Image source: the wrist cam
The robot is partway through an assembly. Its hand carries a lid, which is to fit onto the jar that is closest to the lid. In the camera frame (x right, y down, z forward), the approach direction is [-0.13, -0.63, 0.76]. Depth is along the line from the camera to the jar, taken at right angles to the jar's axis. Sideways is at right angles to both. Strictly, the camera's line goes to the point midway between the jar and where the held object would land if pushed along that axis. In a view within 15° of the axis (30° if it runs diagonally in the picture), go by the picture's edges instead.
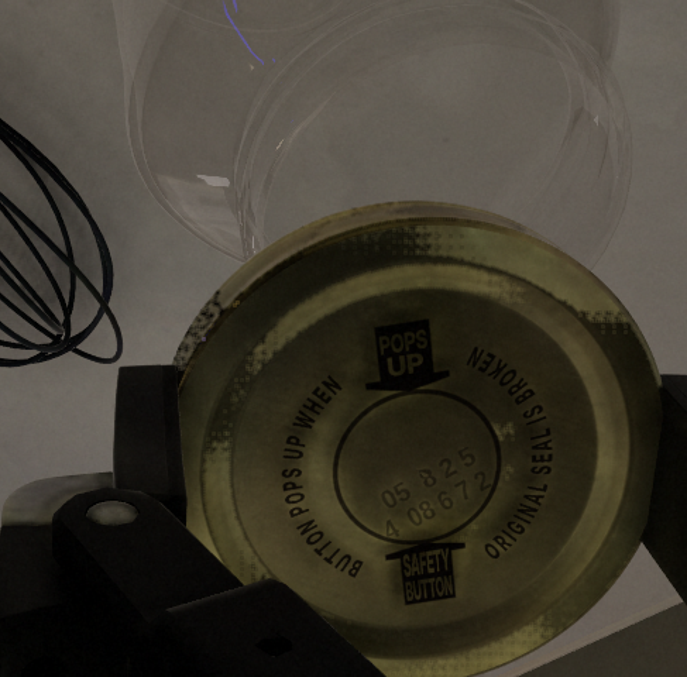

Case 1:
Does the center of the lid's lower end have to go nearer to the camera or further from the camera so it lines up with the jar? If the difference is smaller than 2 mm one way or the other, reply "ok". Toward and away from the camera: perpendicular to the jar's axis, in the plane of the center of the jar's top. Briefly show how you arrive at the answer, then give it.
Leading end at (397, 437), jar at (444, 216)
Gap along the axis ≈ 34.2 mm
Pushed straight on, it lands at (337, 286)
Its miss has a component of 18.5 px further from the camera
Scale that way ≈ 4.97 px/mm
Offset = 18.5 / 4.97 = 3.7 mm
Answer: nearer

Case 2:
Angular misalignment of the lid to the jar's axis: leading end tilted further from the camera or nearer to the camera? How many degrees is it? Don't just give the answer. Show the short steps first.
Leading end at (397, 437)
10 mm back along its center line: (414, 467)
If it were straight, that would be at (419, 490)
The difference has a component of 19.1 px nearer to the camera
At about 5.13 px/mm, that's 19.1 / 5.13 = 3.7 mm
Its tail end leans asin(3.7 / 10) = 22° that way, so its leading end points further from the camera
Answer: further, 22°

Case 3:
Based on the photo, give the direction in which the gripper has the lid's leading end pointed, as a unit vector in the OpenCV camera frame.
[-0.03, -0.31, 0.95]
